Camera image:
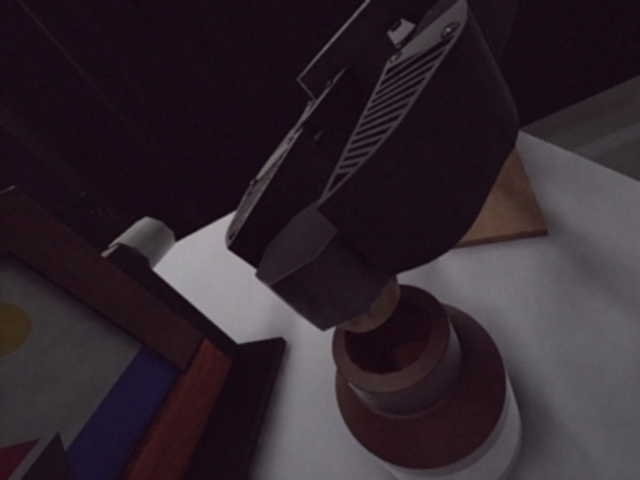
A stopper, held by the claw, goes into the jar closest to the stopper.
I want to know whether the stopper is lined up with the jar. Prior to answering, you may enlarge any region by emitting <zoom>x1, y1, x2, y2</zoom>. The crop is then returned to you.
<zoom>260, 230, 510, 480</zoom>
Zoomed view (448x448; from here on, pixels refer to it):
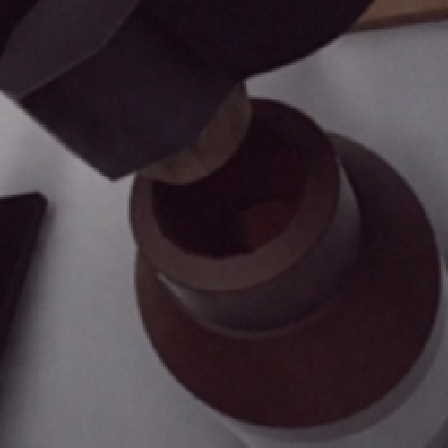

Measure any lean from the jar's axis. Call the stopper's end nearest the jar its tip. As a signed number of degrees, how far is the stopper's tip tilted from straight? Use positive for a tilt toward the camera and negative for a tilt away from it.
+6°

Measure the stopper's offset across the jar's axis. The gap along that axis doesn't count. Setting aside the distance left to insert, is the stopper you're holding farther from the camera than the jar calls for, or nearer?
Farther

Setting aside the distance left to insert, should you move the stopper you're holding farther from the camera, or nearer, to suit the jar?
Nearer

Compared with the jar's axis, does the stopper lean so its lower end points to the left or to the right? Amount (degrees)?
9° right

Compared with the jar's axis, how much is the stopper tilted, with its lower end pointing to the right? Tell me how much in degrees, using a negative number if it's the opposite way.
9

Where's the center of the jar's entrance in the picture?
[223, 179]

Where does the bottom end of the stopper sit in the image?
[196, 130]

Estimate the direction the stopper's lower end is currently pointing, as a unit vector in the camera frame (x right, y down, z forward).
[0.63, 0.68, 0.38]

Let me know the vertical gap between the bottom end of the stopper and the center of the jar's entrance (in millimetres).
7.5

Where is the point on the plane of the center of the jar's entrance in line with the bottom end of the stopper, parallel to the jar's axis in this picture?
[215, 158]

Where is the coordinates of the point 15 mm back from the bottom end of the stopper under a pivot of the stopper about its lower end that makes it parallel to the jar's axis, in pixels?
[155, 65]
